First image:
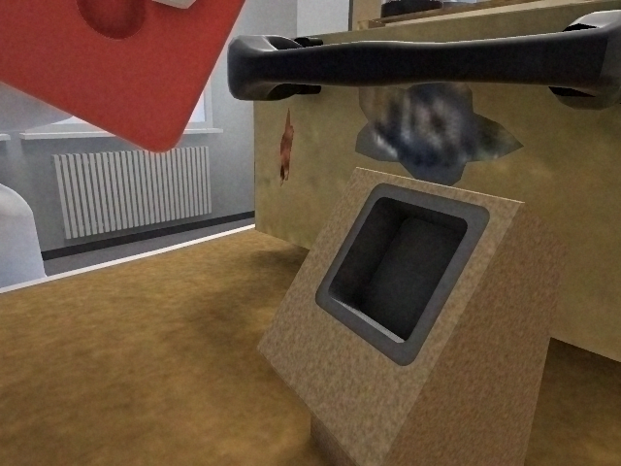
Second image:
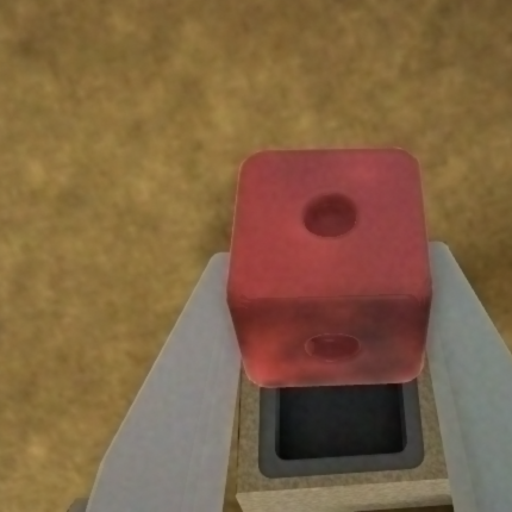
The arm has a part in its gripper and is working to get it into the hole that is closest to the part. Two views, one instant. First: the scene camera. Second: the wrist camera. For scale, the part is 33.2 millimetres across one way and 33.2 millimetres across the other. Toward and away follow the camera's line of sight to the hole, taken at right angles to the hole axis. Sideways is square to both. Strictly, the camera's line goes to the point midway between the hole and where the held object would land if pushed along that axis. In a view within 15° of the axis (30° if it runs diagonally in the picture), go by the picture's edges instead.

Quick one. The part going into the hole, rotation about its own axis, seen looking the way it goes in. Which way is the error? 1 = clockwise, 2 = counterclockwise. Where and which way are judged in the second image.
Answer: 1
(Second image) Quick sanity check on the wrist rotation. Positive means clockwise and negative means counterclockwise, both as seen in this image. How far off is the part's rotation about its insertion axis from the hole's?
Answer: 2°
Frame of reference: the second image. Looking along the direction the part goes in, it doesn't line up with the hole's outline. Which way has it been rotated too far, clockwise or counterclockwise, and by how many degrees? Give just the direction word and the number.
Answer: clockwise 2
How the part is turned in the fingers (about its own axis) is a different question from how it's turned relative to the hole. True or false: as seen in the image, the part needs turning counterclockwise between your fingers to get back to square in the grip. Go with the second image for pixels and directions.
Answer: True
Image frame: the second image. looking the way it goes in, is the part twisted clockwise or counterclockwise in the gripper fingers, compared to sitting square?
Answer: clockwise
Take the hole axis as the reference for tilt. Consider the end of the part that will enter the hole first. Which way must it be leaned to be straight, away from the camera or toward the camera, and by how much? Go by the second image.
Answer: Away from the camera, 5°
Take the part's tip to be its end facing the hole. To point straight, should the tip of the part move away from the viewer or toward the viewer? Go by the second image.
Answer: away
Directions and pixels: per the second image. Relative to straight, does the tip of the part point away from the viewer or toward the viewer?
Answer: toward
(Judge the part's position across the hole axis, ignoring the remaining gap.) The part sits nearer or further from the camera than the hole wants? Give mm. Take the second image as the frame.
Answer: Nearer, 10.4 mm.
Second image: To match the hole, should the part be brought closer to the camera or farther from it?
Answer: Farther
